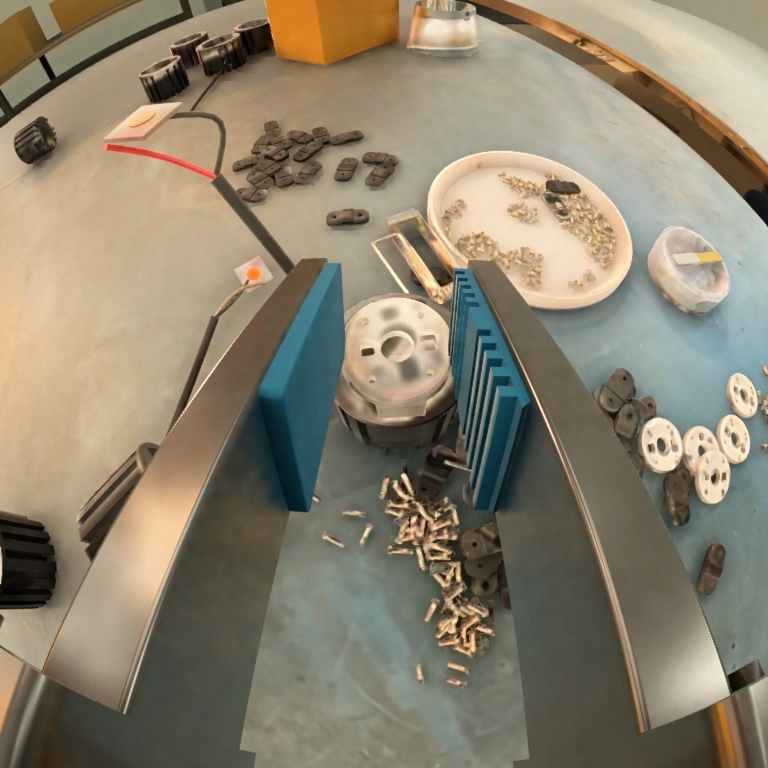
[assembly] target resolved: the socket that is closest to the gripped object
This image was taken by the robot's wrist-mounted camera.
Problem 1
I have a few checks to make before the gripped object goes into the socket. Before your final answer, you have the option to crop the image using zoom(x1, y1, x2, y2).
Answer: zoom(310, 240, 680, 610)
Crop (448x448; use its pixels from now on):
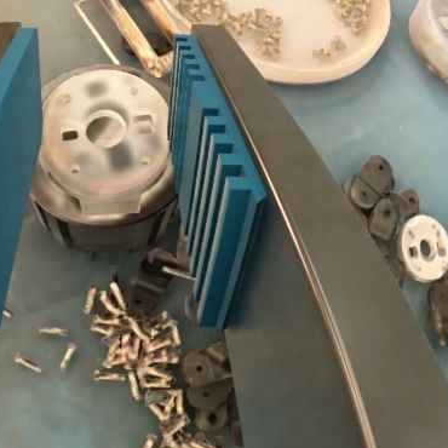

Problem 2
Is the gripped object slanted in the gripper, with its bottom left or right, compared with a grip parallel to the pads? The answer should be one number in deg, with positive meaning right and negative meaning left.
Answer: 0

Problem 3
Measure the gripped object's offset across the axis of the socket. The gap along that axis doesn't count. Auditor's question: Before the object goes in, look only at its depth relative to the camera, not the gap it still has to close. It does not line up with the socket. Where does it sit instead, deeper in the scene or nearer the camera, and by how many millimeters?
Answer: Nearer the camera, 17.2 mm

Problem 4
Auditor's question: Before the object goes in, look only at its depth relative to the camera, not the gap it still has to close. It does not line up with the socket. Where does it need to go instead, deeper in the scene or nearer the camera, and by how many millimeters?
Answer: Deeper in the scene, 17.2 mm

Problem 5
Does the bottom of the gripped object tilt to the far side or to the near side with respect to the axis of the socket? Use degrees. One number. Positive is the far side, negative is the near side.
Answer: 4

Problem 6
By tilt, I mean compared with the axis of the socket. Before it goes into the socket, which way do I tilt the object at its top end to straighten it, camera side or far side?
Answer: Far side

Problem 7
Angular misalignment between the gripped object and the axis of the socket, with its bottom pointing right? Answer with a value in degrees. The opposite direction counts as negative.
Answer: 0

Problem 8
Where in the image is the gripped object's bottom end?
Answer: (105, 134)

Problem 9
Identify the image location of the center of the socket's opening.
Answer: (105, 138)

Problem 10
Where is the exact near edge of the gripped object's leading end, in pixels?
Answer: (106, 199)

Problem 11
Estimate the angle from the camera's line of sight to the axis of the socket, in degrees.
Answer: 27

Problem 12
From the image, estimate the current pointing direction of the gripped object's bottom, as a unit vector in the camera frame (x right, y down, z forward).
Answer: [0.03, 0.32, 0.95]

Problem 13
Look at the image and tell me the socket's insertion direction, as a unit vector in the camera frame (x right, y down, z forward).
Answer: [0.04, 0.38, 0.92]

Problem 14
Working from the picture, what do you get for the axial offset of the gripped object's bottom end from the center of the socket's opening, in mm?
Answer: 35.5

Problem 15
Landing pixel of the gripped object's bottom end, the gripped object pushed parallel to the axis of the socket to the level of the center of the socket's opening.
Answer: (106, 197)

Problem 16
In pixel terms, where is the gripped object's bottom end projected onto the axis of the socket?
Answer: (103, 61)
